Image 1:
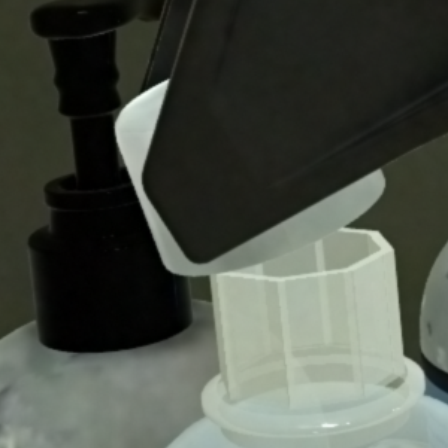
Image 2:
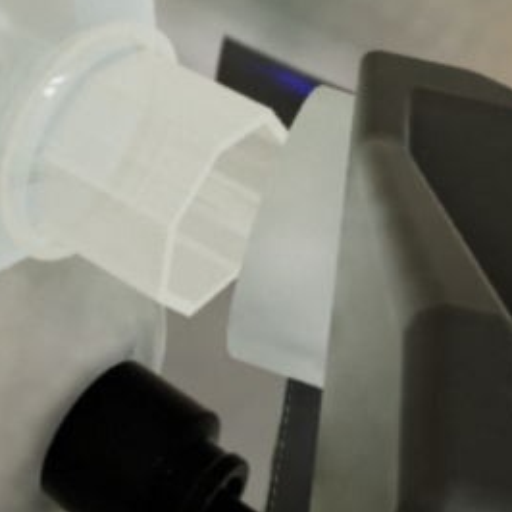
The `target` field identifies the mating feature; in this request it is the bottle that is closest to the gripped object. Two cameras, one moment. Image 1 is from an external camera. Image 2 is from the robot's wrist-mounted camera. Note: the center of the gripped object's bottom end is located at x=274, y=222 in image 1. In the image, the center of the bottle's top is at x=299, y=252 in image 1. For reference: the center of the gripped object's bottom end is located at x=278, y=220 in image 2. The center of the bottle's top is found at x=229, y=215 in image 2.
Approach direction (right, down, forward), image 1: [0.10, 0.98, 0.17]
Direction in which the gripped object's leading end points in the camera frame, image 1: [0.35, 0.92, 0.20]
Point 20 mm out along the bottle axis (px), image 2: x=401, y=308
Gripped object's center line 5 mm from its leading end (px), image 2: x=325, y=235
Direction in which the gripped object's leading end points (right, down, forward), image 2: [-0.93, -0.30, 0.19]
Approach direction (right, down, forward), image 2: [-0.82, -0.41, 0.39]
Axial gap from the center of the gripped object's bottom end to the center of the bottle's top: 4.3 mm
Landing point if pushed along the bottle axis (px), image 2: x=244, y=201
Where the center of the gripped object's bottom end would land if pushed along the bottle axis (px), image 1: x=278, y=255
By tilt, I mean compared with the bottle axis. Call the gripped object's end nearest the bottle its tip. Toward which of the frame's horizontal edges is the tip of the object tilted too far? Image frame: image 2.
Toward the bottom edge
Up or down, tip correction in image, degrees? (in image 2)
Up 9°
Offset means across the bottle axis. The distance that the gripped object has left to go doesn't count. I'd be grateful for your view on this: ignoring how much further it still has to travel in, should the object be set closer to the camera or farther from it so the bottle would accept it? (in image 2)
closer
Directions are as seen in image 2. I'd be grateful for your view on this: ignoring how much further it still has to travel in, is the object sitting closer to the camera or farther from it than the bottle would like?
farther
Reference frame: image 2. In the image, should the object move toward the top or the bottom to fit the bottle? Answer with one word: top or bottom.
bottom
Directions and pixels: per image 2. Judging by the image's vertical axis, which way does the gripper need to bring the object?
Down
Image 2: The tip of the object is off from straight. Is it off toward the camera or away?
toward
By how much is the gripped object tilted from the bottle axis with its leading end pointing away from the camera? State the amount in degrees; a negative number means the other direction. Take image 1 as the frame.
2
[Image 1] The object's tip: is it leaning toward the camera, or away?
away
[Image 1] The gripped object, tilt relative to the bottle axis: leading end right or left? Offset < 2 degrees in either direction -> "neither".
Right
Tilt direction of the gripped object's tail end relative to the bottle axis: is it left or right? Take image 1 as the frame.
Left
